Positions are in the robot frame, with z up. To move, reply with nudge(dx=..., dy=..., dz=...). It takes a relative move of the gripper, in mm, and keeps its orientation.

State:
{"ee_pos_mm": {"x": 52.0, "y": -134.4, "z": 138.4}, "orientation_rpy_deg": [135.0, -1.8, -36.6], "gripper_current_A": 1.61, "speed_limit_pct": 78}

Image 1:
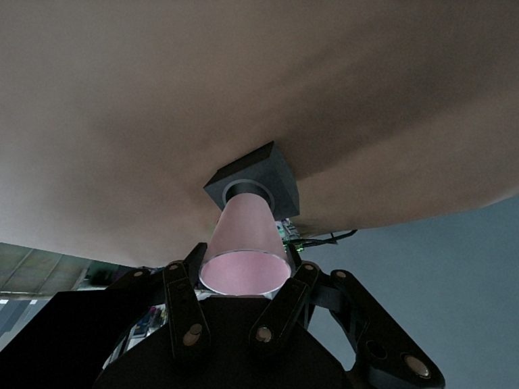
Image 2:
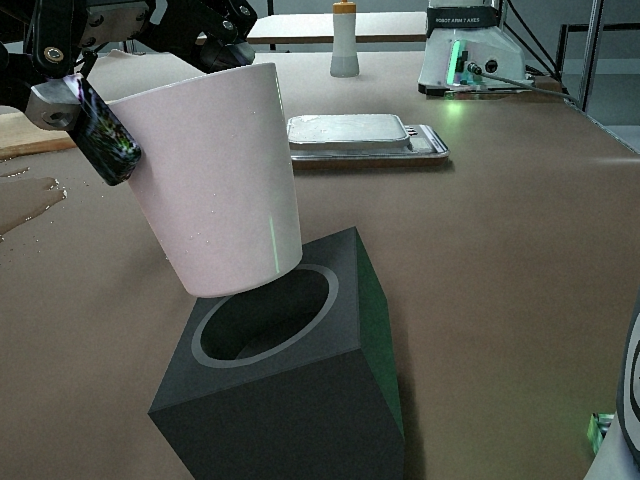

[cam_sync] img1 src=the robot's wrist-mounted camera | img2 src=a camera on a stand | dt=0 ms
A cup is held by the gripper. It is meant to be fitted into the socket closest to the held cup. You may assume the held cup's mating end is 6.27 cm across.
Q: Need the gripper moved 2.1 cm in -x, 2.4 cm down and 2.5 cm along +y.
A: nudge(dx=-21.0, dy=25.0, dz=-24.0)
